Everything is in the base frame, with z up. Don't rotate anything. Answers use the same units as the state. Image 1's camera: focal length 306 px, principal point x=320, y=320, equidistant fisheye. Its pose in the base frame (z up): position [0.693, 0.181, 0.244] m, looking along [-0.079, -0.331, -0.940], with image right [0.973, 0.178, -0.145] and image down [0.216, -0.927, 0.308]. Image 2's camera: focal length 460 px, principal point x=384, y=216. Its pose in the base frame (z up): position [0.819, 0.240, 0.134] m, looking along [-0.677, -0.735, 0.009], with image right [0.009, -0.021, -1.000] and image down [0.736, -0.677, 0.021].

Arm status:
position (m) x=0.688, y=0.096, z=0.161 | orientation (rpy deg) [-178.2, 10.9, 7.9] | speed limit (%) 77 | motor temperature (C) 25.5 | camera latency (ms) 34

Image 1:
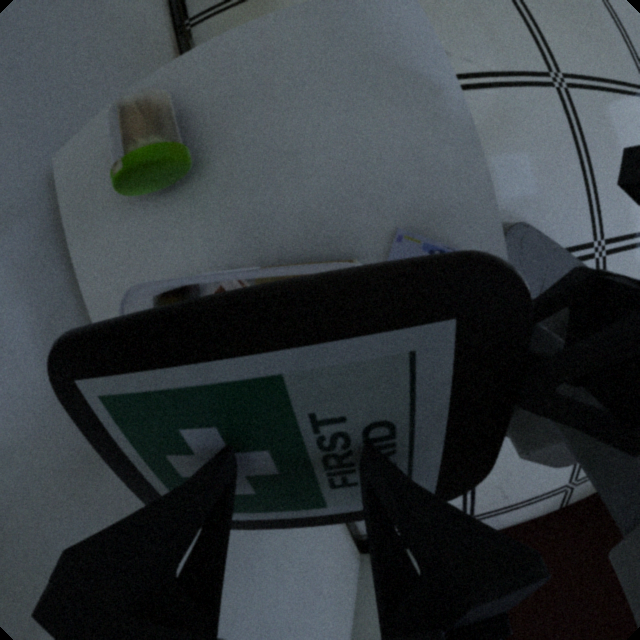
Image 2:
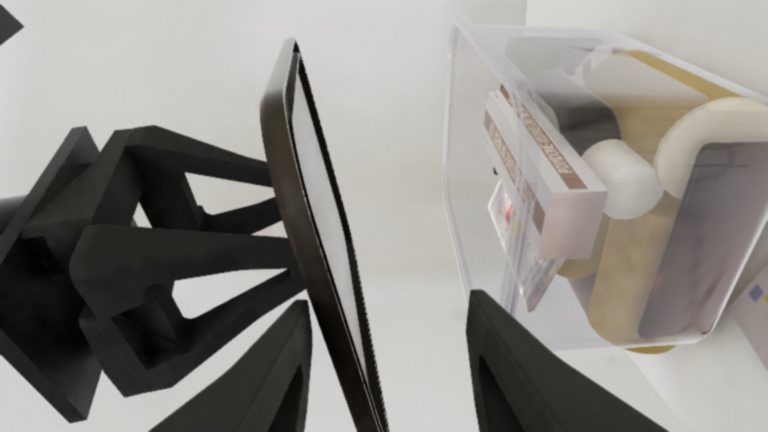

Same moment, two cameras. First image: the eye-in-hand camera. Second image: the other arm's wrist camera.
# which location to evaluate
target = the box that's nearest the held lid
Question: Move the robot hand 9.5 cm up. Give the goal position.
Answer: x=0.688, y=0.096, z=0.256
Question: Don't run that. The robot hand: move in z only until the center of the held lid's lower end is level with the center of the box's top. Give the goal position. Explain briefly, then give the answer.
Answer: Now at x=0.688, y=0.096, z=0.161
Move by x=0.000, y=0.000, z=-0.063
x: 0.688 + 0.000 = 0.688
y: 0.096 + 0.000 = 0.096
z: 0.161 - 0.063 = 0.098
Answer: x=0.688, y=0.096, z=0.098
